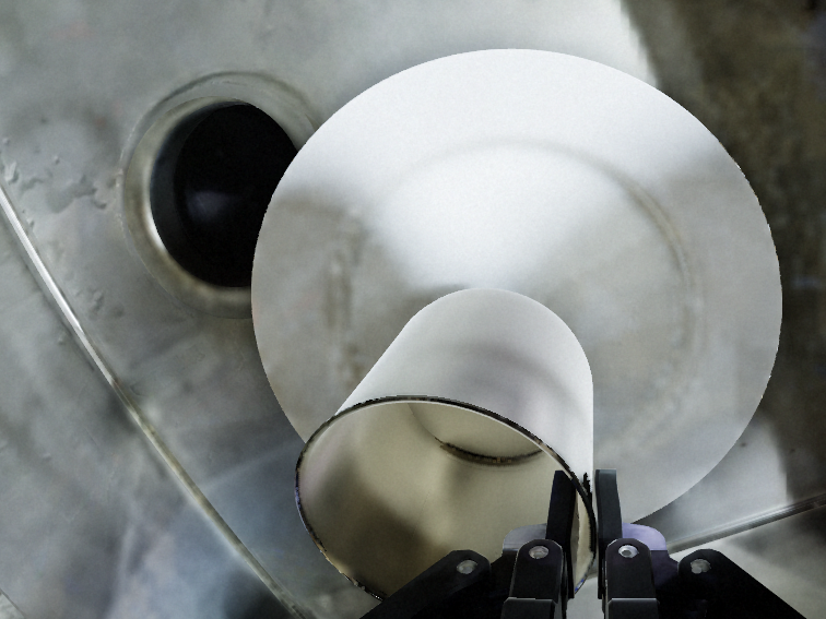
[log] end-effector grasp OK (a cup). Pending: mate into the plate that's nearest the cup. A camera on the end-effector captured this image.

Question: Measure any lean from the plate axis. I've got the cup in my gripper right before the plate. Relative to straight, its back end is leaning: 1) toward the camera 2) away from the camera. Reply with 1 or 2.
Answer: 2
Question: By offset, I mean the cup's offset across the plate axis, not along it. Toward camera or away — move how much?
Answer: 13.5 mm toward the camera.
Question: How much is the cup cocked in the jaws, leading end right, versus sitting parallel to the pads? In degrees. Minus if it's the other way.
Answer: 0.7
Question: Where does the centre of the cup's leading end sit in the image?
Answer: (492, 379)
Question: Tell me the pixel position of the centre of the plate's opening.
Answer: (503, 336)
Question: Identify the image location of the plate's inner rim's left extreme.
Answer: (260, 282)
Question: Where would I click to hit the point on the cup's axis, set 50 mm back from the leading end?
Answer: (472, 460)
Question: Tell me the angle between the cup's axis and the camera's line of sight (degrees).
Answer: 33.9°
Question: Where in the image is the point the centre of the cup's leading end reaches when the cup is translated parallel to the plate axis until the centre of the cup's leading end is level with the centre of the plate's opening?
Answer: (496, 365)
